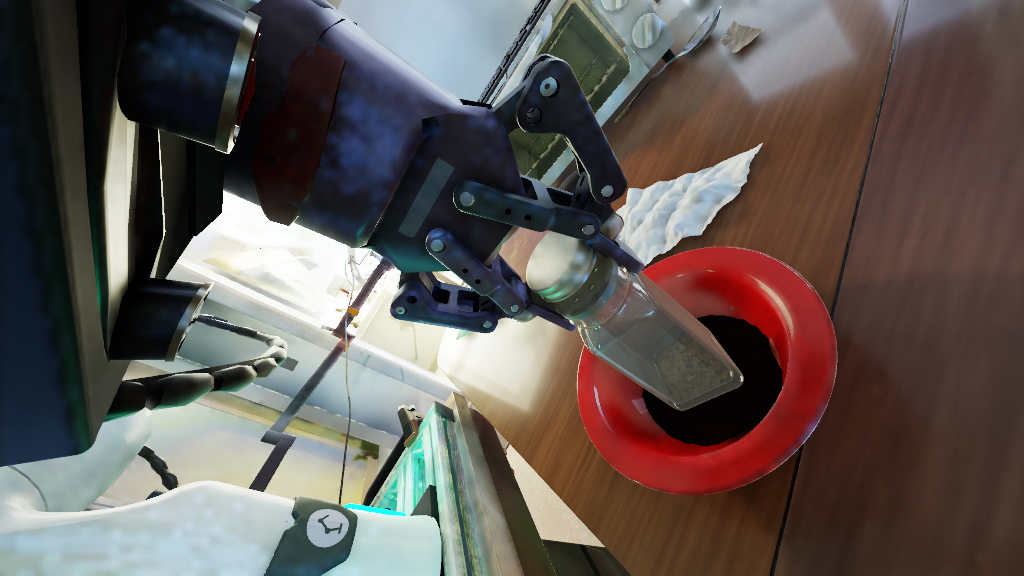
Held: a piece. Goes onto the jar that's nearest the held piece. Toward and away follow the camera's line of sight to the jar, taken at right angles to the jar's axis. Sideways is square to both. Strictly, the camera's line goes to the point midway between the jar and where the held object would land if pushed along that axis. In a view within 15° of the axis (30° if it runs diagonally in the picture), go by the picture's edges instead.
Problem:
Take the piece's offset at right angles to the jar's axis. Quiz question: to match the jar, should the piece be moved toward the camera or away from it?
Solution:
Toward it

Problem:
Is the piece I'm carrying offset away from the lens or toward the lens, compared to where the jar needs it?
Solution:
It's offset away from the lens.

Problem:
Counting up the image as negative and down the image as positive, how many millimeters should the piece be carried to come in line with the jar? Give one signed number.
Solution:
+2.2 mm

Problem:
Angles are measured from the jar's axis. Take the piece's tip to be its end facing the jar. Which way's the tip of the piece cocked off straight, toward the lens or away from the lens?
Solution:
Away

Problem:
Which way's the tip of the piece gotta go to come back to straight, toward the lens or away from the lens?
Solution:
Toward

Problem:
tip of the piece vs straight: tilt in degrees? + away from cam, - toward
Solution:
+5.1°

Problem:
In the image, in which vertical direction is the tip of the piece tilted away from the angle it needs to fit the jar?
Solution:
Up

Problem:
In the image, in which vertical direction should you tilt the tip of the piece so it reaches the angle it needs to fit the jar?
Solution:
Down

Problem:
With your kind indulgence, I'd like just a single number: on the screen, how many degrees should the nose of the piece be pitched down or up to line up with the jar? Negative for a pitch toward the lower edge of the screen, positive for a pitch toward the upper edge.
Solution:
-3.0°
